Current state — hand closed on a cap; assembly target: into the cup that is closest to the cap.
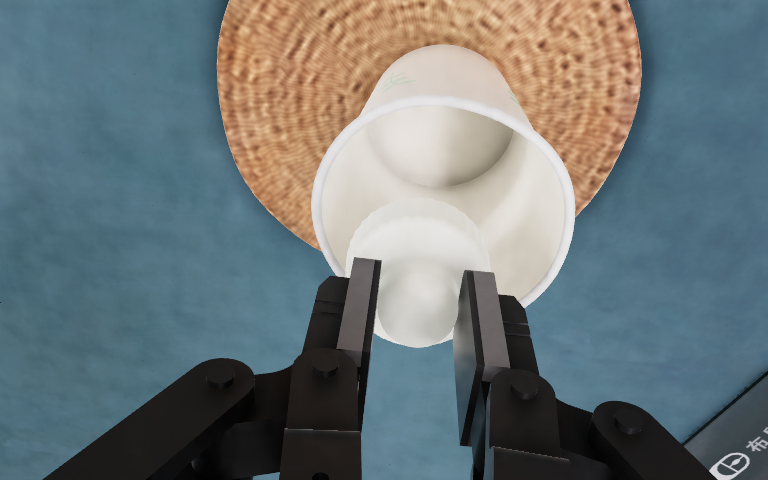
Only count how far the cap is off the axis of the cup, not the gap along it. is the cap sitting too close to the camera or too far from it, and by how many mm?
too far from the camera, 8 mm

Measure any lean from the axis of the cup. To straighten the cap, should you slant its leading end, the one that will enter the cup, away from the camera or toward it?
toward

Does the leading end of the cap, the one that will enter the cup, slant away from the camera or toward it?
away

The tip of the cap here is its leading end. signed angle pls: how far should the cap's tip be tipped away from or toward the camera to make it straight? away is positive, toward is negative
-7°

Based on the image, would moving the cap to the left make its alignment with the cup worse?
Yes

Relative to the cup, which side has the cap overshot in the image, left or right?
Left

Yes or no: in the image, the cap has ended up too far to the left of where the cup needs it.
Yes
